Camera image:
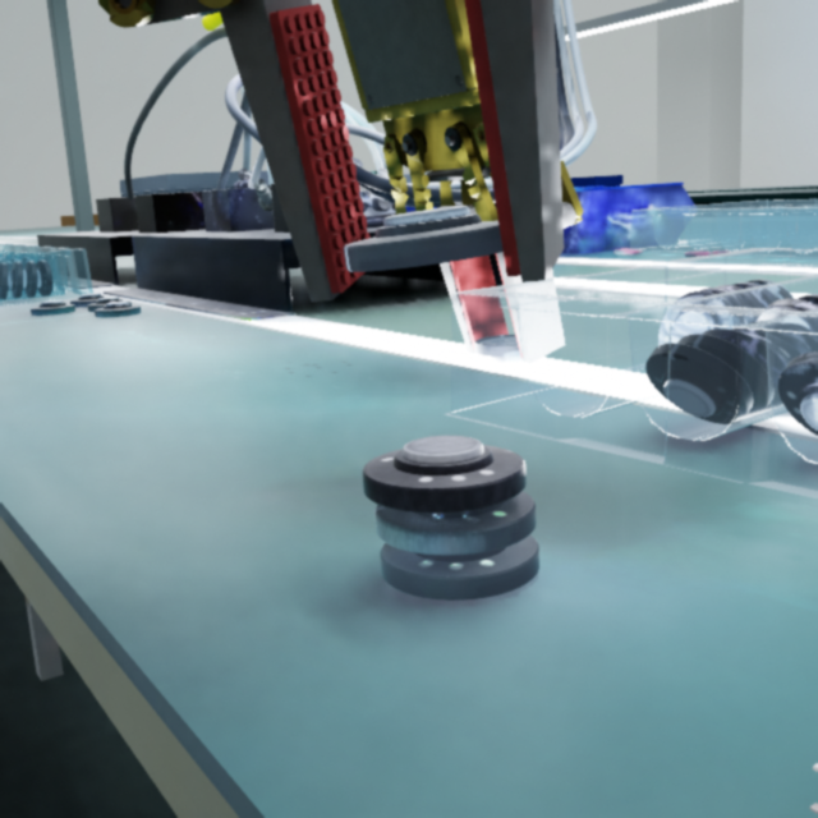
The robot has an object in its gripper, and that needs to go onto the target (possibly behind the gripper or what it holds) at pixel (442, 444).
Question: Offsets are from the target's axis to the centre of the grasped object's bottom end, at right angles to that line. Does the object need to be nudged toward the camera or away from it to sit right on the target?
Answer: Away from it
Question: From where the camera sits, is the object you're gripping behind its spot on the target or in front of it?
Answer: In front
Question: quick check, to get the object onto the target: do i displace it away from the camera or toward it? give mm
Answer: away from the camera, 2.5 mm
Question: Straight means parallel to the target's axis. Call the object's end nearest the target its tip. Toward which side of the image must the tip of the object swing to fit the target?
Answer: Left
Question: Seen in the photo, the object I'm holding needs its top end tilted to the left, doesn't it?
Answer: No
